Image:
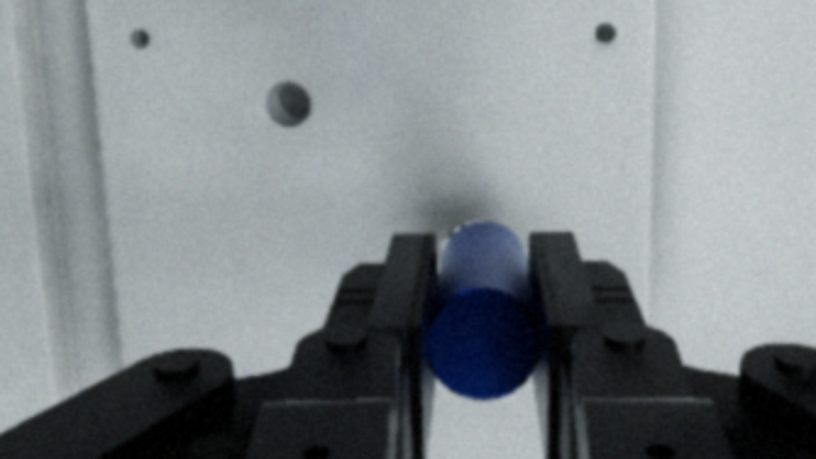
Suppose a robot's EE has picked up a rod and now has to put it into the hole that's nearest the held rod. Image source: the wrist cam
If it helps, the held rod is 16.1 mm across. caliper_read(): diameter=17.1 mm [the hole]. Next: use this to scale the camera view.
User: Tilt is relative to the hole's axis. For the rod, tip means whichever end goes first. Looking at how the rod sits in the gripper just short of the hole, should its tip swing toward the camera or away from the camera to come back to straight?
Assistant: Its tip should swing 6° toward the camera.
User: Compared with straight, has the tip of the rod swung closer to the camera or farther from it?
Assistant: farther
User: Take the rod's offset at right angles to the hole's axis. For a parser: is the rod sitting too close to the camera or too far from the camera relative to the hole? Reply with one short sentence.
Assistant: It is too close to the camera.
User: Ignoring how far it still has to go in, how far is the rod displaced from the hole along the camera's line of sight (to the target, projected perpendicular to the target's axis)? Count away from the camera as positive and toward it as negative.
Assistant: -3.6 mm
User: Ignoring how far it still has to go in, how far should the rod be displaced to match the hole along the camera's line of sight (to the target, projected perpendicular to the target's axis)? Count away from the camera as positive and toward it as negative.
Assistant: +3.6 mm
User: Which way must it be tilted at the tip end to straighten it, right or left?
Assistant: right
